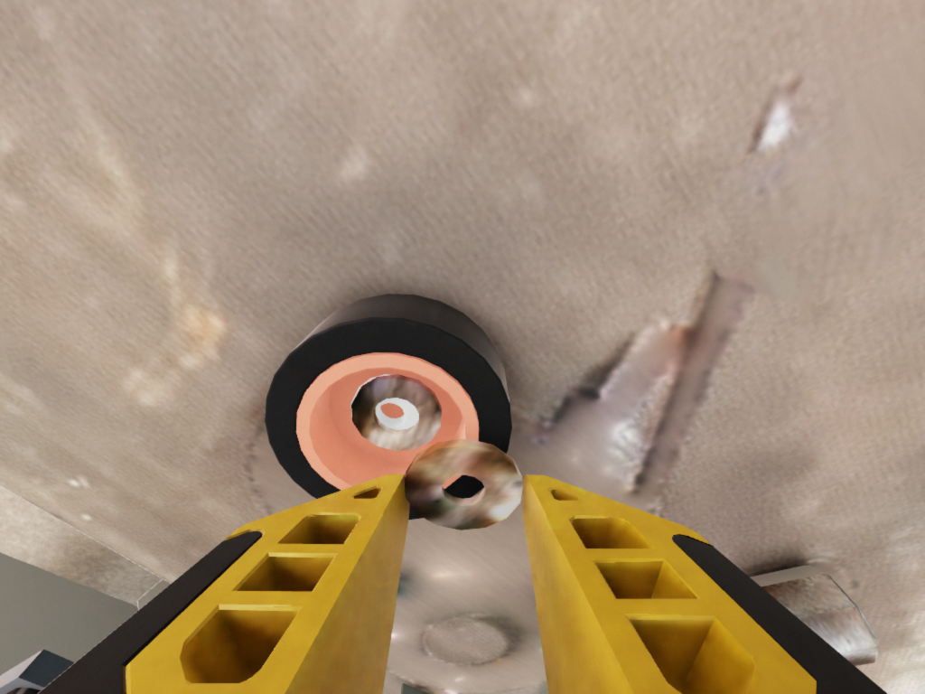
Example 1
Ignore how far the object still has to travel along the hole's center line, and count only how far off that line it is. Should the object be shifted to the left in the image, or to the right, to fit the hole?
It should be shifted to the left.

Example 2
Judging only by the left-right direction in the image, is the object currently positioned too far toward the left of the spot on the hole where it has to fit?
No

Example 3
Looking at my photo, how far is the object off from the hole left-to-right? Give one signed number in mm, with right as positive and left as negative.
+22.0 mm

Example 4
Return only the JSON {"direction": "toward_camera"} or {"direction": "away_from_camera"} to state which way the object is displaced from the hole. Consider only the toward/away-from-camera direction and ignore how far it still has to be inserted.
{"direction": "away_from_camera"}

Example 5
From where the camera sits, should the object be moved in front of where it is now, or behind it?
in front
